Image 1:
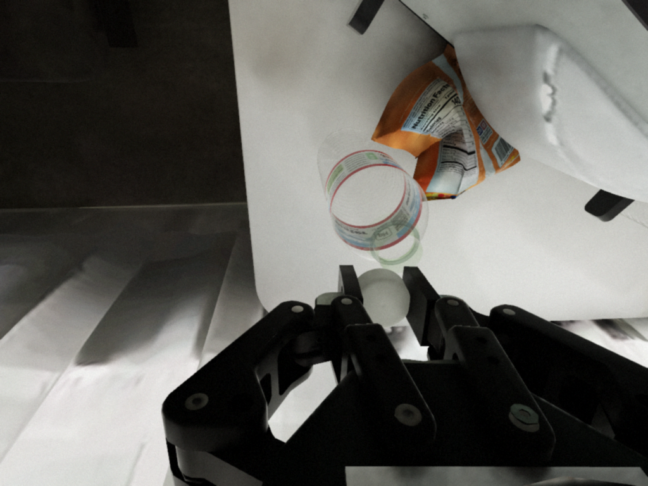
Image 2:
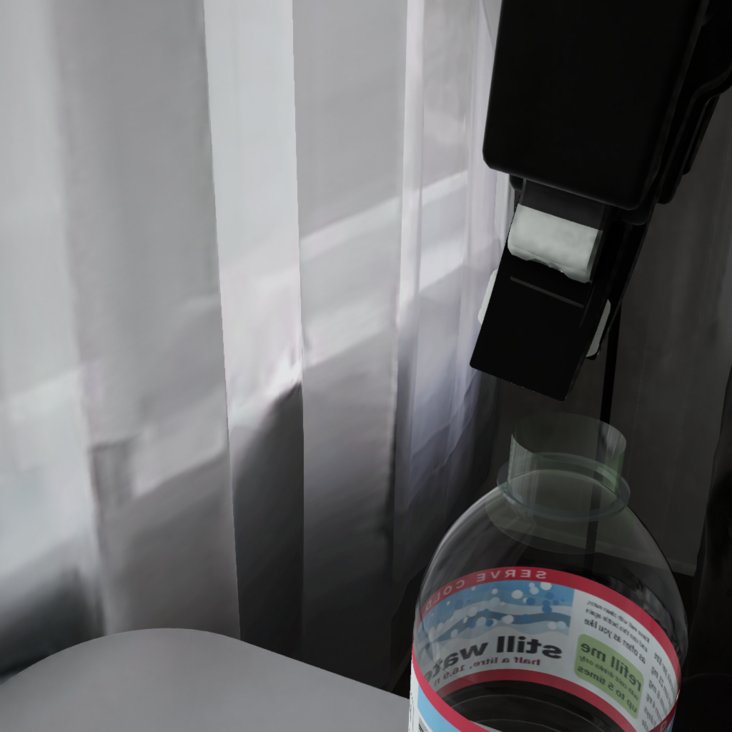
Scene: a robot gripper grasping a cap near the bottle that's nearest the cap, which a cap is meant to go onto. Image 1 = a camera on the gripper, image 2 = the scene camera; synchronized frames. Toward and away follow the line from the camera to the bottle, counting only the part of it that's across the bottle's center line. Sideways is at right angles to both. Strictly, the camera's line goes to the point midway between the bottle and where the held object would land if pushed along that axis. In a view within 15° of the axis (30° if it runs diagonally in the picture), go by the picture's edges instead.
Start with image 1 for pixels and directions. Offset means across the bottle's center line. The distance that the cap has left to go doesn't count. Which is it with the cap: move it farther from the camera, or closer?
Move it closer to the camera, 4.2 mm.

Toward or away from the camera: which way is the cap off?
Away from the camera

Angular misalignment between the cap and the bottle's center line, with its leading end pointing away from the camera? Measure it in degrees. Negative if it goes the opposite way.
+11.3
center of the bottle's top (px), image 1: (394, 244)
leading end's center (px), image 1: (378, 293)
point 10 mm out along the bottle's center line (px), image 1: (400, 253)
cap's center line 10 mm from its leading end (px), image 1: (382, 303)
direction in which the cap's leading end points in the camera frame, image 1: [-0.03, -0.33, 0.94]
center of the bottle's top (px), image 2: (562, 481)
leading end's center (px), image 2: (537, 331)
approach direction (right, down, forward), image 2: [-0.01, 0.93, 0.37]
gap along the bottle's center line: 28.2 mm
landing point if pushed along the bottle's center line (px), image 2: (527, 442)
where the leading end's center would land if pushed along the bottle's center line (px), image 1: (367, 262)
